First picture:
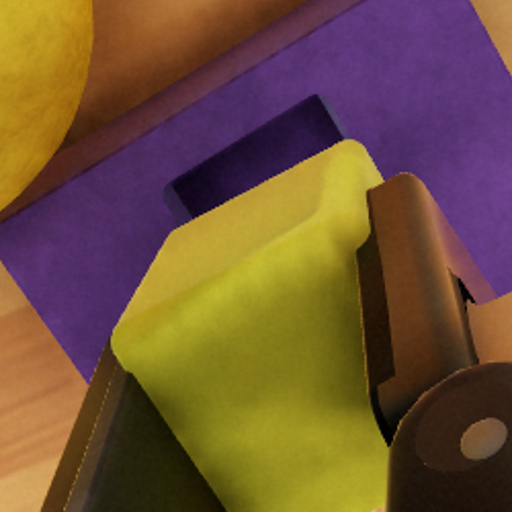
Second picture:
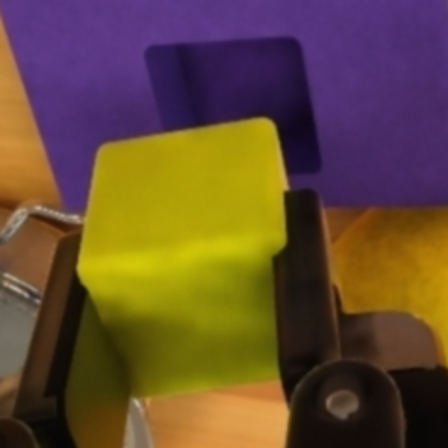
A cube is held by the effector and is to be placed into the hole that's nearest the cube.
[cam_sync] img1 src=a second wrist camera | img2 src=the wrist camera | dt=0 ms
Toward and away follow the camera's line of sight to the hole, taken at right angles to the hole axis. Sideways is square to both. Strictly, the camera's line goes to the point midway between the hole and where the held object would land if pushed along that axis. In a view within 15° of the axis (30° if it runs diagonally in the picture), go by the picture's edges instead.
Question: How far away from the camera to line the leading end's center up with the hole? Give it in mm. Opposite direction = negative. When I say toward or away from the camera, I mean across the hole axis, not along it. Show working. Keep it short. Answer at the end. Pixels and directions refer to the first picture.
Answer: The first picture: leading end at x=313, y=275, hole at x=288, y=217
The second picture: leading end at x=202, y=193, hole at x=233, y=110
Let g be the gap along the axis, d the offset away from the first picture's camera, and s the offset to the right in the first picture
s ≈ -0.1 mm
In the first picture it looks 8.2 mm out along the axis: 0.34 g + 0.94 d = 8.2
In the second picture it looks 14.8 mm out along the axis: 0.58 g - 0.76 d + 0.31 s = 14.8
Solving: g = 25.1 mm, d = -0.4 mm
Answer: 0.4

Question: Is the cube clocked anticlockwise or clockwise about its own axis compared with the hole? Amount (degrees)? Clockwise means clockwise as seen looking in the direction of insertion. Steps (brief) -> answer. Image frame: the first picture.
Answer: Across its leading end, its midline runs from x=220, y=321 to x=412, y=226
Matched to the hole, that would run from x=221, y=322 to x=411, y=226
So it's rolled about 0°
Answer: 0 deg

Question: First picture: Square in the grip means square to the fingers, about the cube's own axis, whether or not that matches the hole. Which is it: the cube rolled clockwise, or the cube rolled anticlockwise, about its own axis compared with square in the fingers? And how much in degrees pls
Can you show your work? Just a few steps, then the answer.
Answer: Across its leading end, its midline runs from x=220, y=321 to x=412, y=226
Square in the fingers, that would run from x=222, y=325 to x=410, y=223
So it's rolled about 2° clockwise
Answer: 2 deg clockwise

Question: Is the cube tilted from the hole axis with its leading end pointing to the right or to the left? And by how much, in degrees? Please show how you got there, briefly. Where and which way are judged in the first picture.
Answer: Leading end at x=313, y=275
20 mm back along its center line: x=303, y=354
If it were straight, that would be at x=346, y=346
The difference has a component of 42.3 px to the left
At about 9.27 px/mm, that's 42.3 / 9.27 = 4.6 mm
Its rear end leans asin(4.6 / 20) = 13° that way, so its leading end points to the right
Answer: 13 deg right

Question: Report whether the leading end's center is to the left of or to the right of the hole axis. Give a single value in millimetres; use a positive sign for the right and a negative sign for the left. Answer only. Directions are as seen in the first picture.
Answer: -0.1

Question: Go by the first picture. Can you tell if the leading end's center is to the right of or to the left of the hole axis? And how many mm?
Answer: 0.1 mm left
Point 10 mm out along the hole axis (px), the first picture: x=297, y=239
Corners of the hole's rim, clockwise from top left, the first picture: x=156, y=190, x=321, y=88, x=414, y=244, x=255, y=342
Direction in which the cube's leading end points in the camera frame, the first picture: [0.12, -0.19, 0.97]
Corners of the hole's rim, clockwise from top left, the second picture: x=141, y=45, x=299, y=35, x=323, y=173, x=175, y=177
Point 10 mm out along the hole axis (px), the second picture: x=221, y=140
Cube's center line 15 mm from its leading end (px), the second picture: x=200, y=256
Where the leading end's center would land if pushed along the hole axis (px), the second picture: x=234, y=112
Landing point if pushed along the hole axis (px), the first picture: x=286, y=215
